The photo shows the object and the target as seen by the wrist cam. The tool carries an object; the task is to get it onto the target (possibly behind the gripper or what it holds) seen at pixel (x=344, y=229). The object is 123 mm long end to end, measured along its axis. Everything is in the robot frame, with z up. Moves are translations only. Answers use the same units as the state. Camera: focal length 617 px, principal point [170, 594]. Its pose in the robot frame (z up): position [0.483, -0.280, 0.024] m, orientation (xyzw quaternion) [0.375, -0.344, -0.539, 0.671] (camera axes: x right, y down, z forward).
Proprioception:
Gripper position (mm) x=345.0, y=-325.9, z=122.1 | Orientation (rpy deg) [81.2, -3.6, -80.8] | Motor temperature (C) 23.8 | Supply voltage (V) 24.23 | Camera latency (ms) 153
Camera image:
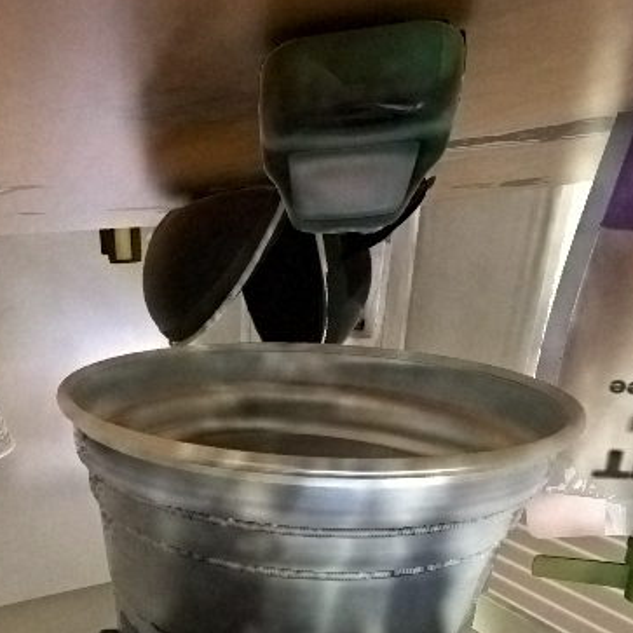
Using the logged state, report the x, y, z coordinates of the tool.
x=345.0, y=-325.9, z=122.1
